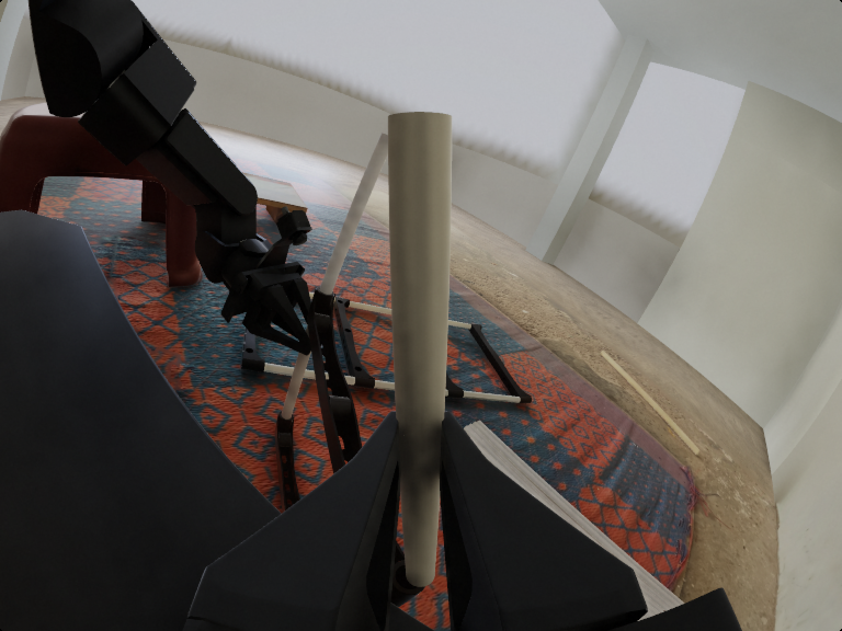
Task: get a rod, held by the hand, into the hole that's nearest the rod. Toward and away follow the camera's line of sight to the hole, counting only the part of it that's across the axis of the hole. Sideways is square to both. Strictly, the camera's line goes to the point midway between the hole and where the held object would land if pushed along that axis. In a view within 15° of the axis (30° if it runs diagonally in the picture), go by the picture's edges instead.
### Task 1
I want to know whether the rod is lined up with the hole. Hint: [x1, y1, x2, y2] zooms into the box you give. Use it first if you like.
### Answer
[350, 481, 500, 631]
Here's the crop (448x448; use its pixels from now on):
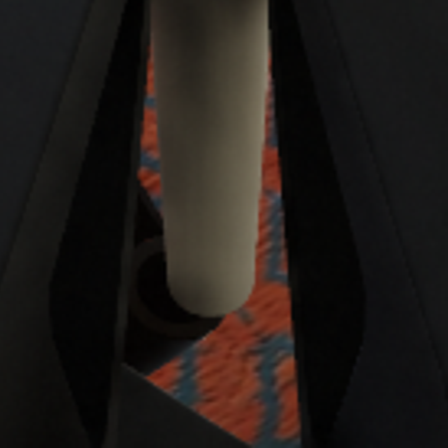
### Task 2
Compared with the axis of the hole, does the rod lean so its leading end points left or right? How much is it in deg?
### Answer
18 degrees right
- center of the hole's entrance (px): [175, 287]
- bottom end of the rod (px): [210, 280]
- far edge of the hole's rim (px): [201, 265]
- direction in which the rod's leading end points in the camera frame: [0.00, 0.92, 0.40]
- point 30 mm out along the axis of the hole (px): [256, 213]
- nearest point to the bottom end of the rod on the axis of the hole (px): [191, 273]
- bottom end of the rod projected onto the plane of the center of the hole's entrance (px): [194, 294]
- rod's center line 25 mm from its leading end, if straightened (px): [282, 216]
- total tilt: 24 degrees
